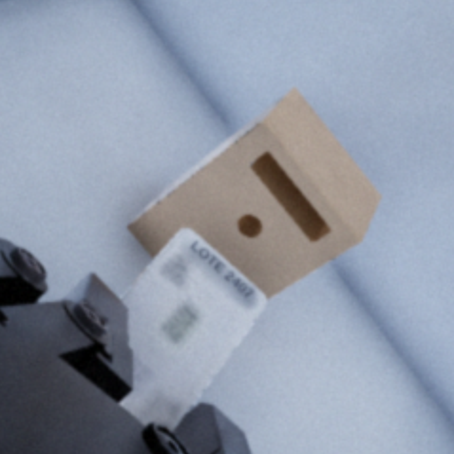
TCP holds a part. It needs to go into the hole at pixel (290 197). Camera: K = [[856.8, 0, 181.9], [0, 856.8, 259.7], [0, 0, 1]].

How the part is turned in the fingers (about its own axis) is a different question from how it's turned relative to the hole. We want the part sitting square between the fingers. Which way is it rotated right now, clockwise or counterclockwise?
Right now it's rotated counterclockwise, by 11°.
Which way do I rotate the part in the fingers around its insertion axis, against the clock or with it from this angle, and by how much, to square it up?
With the clock, 11°
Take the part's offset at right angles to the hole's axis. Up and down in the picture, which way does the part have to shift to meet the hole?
Up
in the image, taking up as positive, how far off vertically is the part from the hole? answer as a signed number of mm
-2.4 mm
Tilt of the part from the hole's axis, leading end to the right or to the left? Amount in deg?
Right, 13°
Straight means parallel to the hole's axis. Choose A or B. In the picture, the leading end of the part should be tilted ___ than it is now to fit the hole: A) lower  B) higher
A
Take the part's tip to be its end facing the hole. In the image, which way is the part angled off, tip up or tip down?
Tip up
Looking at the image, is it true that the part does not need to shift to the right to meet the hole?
No
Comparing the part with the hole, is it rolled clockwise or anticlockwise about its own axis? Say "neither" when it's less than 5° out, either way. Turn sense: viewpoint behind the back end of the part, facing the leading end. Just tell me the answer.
Anticlockwise
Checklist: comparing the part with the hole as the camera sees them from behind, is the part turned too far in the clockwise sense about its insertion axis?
No
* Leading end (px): [223, 266]
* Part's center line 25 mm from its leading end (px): [143, 365]
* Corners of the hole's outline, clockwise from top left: [248, 165], [267, 150], [332, 230], [312, 243]
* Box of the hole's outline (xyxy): [248, 150, 332, 243]
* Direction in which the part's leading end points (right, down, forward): [0.55, -0.64, 0.55]
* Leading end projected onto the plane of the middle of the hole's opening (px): [267, 205]
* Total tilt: 23°
